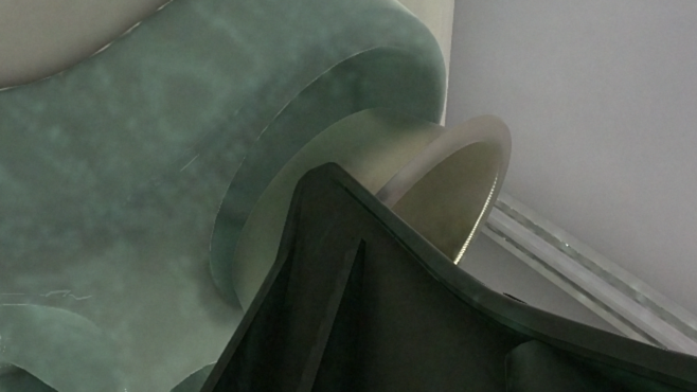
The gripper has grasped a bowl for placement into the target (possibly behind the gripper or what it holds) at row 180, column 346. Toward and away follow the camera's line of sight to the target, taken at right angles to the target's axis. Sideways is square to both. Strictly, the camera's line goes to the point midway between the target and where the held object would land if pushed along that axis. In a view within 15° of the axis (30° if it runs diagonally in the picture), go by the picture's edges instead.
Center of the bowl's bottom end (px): [332, 204]
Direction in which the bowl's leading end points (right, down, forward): [-0.74, -0.47, 0.49]
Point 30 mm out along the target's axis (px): [399, 221]
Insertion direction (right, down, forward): [-0.75, -0.44, 0.49]
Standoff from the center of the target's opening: 2.3 mm
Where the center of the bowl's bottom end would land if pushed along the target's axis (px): [328, 201]

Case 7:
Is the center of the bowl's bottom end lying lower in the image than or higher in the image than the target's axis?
Lower

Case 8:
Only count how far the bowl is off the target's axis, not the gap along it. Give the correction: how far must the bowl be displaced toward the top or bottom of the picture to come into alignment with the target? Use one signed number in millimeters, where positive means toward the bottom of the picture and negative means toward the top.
-11.4 mm

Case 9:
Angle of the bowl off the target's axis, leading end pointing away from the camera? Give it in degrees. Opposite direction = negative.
-1

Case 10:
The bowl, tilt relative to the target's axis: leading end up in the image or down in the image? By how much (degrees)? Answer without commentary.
1 degree up
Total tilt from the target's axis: 2 degrees
